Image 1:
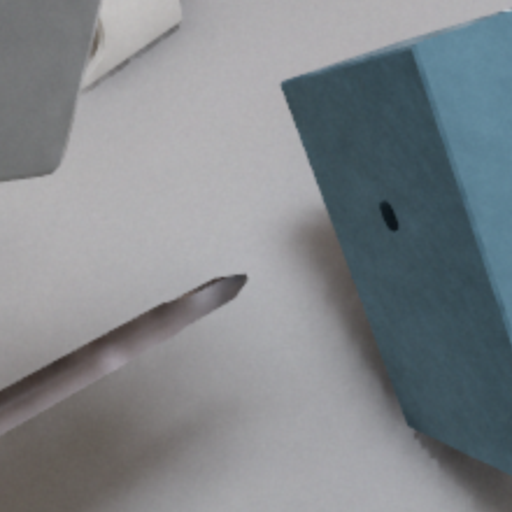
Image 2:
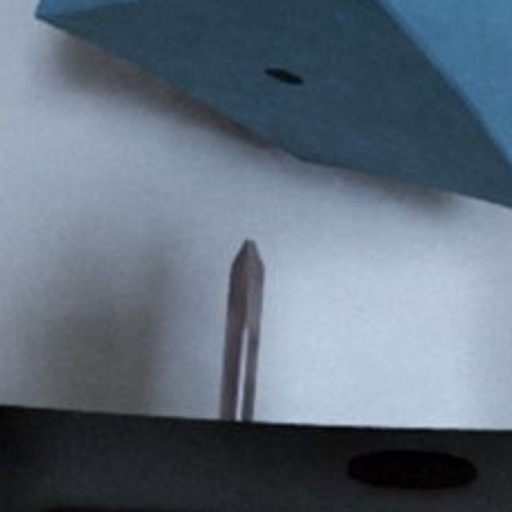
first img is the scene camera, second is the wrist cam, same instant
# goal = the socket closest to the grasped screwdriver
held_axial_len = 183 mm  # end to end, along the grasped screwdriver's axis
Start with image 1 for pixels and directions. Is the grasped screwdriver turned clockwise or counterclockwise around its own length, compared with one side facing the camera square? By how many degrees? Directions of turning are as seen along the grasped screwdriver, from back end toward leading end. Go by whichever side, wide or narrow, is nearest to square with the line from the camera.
Hard to tell from this view: probably between 39° clockwise and 3° clockwise. I'd look again from closer, or from another side.
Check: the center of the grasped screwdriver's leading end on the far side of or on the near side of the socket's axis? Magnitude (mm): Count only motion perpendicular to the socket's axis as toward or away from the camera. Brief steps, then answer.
Image 1: leading end at (246, 276), socket at (389, 216)
Image 2: leading end at (250, 239), socket at (284, 76)
Let g be the gap along the axis, d the offset away from image 1's camera, and s the offset downward in image 1
s ≈ -0.2 mm
In image 1 it looks 23.3 mm out along the axis: 0.93 g + 0.37 d = 23.3
In image 2 it looks 3.3 mm across the axis (right is positive): -0.61 d + 0.8 s = 3.3
Solving: g = 27.3 mm, d = -5.7 mm
Final answer: near side, 5.7 mm
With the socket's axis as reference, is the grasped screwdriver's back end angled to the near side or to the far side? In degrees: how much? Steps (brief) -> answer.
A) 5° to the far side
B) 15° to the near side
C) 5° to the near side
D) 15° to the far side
If it were straight, the grasped screwdriver would be seen about 77° from end-on
It's seen about 62° from end-on
Its back end leans 77 - 62 = 15° to the near side, so its leading end points to the far side
Final answer: B
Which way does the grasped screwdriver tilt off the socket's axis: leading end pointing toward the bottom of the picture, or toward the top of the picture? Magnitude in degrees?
up, 6°
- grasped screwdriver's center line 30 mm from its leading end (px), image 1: (65, 377)
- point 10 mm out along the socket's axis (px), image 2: (263, 132)
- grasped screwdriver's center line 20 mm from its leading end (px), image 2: (239, 375)
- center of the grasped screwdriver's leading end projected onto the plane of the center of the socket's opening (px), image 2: (309, 75)
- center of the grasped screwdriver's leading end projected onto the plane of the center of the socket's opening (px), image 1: (400, 210)
